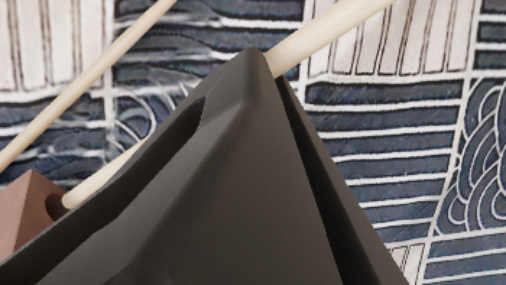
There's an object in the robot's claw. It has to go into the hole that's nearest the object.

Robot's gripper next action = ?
Swing the object's rear end 16.4° farther from the camera, pivoting on its leading end. Shift the object 3.9 mm closer to the camera. Then guide it straight in.
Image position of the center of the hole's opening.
(58, 208)
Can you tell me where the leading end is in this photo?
(68, 202)
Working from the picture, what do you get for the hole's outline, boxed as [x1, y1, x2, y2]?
[44, 193, 71, 224]
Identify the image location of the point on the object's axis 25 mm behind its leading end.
(110, 173)
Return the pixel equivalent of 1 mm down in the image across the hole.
3.1
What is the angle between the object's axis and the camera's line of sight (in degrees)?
34.9
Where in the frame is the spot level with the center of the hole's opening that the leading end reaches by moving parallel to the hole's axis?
(64, 204)
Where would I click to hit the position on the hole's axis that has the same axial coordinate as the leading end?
(61, 206)
